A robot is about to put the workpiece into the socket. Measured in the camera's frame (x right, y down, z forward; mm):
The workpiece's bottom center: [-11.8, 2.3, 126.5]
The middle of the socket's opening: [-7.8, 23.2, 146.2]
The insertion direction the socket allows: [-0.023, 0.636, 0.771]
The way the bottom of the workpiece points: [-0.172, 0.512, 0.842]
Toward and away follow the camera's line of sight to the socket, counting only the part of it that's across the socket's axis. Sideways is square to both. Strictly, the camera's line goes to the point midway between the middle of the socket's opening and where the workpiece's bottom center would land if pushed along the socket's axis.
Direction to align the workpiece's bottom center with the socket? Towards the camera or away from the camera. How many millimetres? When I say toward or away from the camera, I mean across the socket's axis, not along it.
4 mm towards

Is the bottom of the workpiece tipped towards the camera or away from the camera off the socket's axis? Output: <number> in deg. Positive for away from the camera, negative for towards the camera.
9

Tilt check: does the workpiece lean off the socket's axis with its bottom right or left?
left

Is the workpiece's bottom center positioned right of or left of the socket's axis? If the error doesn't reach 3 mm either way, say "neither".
left
